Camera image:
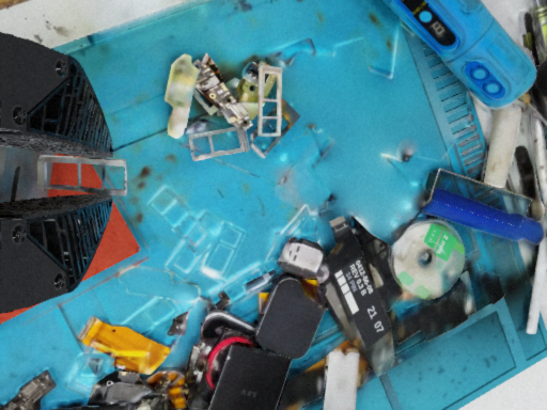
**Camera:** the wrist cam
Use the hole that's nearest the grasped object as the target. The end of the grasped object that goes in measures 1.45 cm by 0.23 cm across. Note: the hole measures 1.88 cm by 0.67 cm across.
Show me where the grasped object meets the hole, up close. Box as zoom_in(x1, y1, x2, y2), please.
zoom_in(0, 80, 190, 270)
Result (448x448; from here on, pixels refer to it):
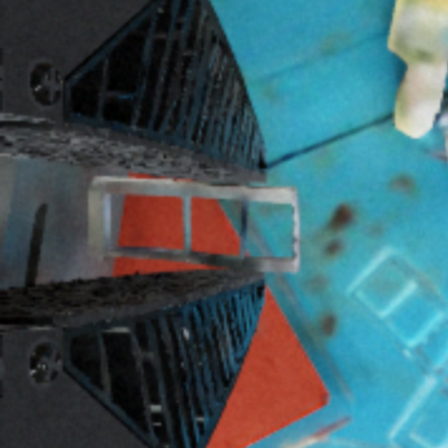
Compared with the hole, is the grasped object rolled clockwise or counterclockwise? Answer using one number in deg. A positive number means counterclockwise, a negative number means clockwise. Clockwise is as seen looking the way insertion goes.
+2
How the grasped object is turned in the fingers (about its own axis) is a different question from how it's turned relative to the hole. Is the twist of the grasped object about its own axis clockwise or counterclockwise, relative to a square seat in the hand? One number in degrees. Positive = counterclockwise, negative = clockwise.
+4
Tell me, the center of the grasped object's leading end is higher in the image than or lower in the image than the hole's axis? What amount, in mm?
higher, 8.7 mm
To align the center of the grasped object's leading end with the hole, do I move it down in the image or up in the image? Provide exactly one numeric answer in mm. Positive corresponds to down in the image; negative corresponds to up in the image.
+8.7
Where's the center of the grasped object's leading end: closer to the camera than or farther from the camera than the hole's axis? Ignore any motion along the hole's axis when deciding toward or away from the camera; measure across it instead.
farther
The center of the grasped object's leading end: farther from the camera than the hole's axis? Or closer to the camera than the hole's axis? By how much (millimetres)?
farther, 7.5 mm
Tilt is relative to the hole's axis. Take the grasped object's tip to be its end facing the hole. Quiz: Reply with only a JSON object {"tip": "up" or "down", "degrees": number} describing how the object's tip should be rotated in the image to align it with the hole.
{"tip": "up", "degrees": 6}
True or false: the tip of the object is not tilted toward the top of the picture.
True
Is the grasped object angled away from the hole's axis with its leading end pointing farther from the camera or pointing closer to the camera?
farther
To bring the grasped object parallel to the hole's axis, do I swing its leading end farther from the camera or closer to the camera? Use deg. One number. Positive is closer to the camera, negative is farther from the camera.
+18
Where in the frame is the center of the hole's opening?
[33, 260]
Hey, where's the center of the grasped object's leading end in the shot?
[90, 216]
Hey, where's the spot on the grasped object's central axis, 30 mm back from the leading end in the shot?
[261, 228]
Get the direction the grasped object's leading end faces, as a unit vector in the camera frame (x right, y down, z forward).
[-1.00, -0.07, 0.07]
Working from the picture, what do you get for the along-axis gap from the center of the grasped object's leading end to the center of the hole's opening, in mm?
5.6 mm
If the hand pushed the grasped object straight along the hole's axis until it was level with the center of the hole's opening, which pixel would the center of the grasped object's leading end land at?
[54, 210]
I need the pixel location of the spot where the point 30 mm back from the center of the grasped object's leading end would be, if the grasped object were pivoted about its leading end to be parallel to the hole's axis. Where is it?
[272, 248]
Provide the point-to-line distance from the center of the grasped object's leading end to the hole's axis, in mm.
11.5 mm
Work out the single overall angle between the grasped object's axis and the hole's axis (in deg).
19°
